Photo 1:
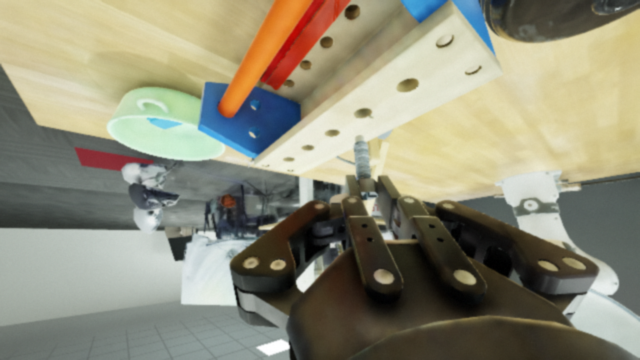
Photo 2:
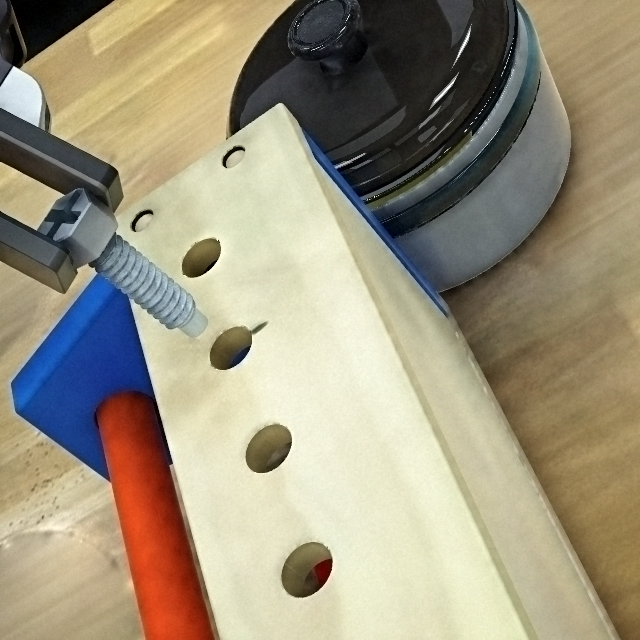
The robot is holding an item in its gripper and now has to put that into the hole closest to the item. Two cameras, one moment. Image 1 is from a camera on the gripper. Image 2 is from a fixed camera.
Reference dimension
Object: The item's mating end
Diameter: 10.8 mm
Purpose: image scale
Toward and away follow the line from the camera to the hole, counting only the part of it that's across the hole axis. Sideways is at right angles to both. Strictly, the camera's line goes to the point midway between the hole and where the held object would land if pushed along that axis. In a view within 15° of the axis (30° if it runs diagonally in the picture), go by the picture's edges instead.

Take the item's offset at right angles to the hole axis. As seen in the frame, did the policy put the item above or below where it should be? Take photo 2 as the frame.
Below

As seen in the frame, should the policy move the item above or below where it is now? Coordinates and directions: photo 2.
Above

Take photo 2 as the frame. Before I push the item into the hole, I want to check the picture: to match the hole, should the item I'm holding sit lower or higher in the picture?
higher

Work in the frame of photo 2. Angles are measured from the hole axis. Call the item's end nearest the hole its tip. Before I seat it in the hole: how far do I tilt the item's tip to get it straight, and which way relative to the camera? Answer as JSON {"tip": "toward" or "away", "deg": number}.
{"tip": "away", "deg": 8}

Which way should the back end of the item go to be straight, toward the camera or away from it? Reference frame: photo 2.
Toward the camera, by 8°.

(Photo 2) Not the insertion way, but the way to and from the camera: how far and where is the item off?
6.2 mm too close to the camera

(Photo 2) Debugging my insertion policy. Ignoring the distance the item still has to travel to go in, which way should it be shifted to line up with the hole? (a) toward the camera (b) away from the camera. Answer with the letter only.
b
